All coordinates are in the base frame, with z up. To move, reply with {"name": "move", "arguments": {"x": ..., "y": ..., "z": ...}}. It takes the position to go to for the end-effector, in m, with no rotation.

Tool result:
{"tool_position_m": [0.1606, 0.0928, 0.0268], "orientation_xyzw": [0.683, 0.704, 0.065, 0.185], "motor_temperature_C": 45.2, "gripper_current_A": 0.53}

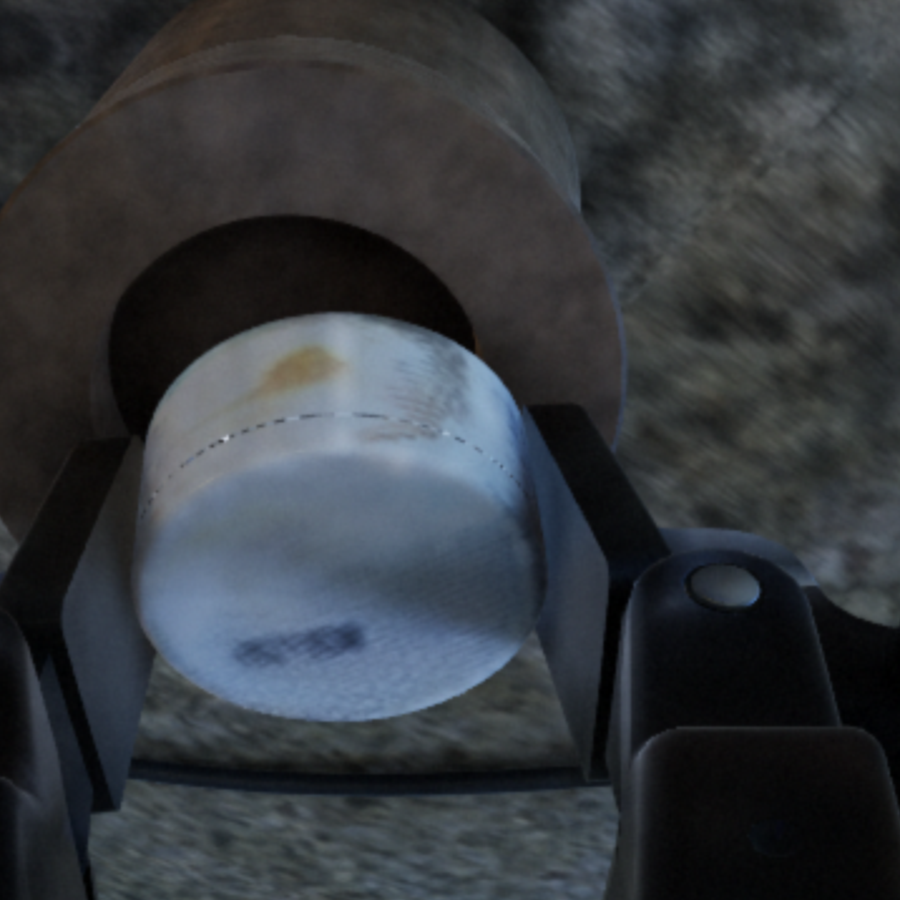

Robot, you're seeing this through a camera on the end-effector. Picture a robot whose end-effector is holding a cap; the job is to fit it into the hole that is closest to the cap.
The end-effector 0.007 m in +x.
{"name": "move", "arguments": {"x": 0.1676, "y": 0.0928, "z": 0.0268}}

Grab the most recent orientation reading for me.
[0.683, 0.704, 0.065, 0.185]
